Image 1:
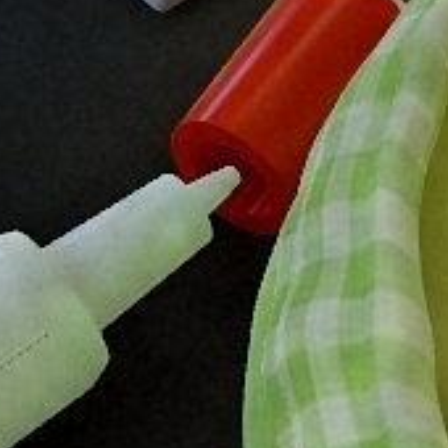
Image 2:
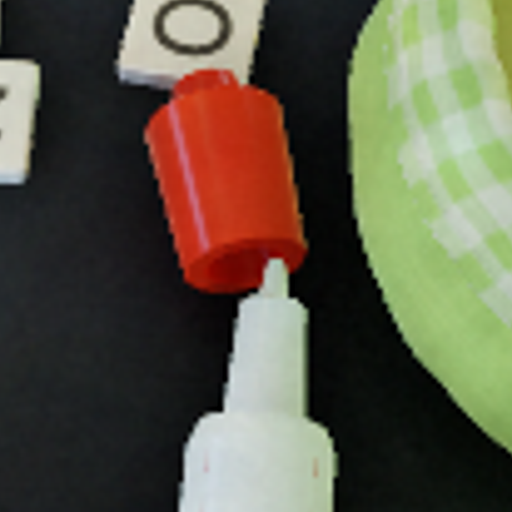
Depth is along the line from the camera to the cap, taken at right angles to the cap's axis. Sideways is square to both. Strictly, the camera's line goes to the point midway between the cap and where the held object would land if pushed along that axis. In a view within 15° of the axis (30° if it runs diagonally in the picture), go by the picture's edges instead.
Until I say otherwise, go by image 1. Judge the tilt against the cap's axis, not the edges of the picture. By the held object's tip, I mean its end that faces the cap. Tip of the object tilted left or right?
Right
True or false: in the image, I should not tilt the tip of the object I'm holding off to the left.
False
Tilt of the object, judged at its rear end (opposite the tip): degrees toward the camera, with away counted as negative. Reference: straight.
-9.9°
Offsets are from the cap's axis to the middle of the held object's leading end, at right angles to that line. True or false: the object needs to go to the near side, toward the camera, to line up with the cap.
False
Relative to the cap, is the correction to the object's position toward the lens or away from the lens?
Away from the lens
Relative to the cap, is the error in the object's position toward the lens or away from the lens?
Toward the lens
